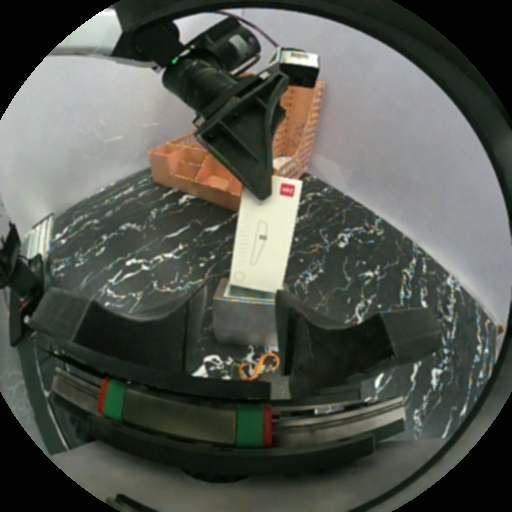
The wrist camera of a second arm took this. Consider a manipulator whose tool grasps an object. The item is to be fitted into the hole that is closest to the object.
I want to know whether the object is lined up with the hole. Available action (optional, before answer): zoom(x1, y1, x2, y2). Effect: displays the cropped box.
zoom(120, 140, 340, 360)
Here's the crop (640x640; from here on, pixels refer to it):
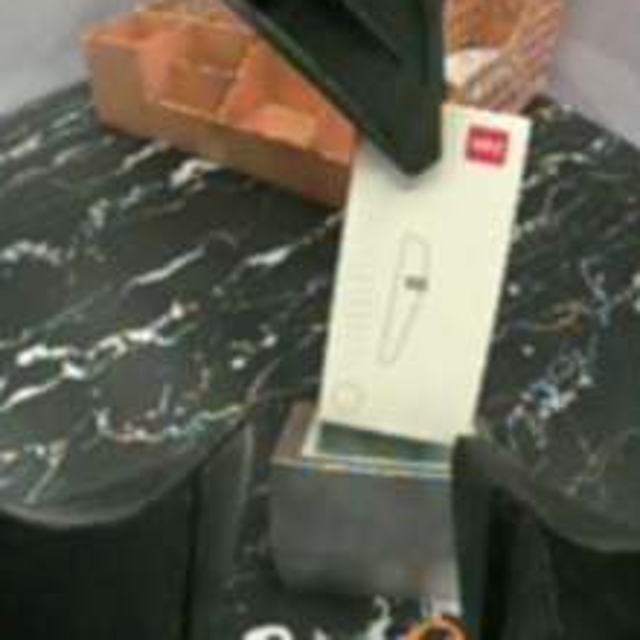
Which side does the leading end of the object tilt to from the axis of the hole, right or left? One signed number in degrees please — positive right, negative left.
-3
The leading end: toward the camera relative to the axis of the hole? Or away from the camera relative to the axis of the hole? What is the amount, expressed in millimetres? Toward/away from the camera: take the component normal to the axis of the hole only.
Hard to tell from this view: somewhere between 1 mm toward and 10 mm away. A closer look or another angle would help.
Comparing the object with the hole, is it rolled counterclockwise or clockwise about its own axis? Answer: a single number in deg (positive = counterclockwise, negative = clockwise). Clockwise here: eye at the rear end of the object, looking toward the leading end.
-8
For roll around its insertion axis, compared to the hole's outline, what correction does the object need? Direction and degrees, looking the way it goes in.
Counterclockwise 8°
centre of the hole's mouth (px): (394, 439)
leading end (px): (396, 417)
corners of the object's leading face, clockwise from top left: (337, 388), (466, 413), (466, 449), (317, 420)
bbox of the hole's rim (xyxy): [313, 413, 477, 467]
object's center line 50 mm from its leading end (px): (419, 284)
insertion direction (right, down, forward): [-0.10, 0.97, 0.24]
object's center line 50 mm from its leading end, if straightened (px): (411, 283)
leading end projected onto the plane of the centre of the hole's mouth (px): (395, 431)
